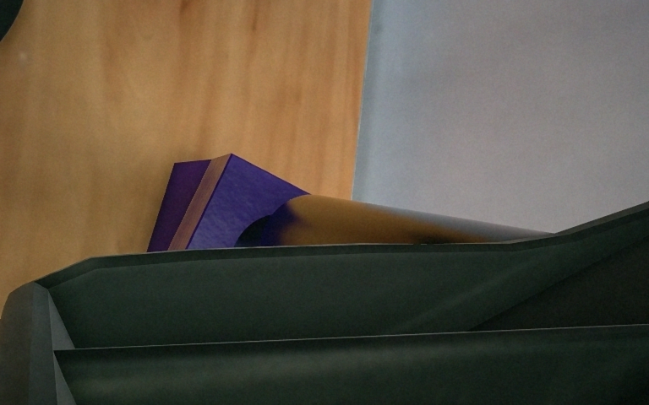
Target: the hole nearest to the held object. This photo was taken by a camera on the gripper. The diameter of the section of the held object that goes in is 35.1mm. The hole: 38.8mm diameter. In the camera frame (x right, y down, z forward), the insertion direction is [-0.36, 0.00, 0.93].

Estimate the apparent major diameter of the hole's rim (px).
106 px
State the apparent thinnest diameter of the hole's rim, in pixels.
100 px
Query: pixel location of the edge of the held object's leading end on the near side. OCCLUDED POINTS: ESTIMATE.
(261,234)
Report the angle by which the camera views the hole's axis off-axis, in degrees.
18 deg
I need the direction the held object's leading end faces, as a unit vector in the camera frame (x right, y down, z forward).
[-0.33, -0.06, 0.94]
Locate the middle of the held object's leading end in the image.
(310,246)
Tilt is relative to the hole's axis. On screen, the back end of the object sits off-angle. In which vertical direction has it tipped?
Down
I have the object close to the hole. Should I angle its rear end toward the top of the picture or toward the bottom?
Top
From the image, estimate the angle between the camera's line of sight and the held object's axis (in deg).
19 deg
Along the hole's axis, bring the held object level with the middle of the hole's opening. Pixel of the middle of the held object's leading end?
(289,242)
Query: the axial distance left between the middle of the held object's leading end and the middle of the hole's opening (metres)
0.0234 m
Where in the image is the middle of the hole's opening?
(281,265)
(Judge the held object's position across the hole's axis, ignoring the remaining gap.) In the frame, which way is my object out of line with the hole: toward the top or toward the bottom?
top
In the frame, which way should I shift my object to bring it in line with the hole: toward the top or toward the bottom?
bottom
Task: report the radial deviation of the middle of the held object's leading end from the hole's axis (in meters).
0.0091 m
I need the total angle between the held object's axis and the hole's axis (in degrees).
4 deg
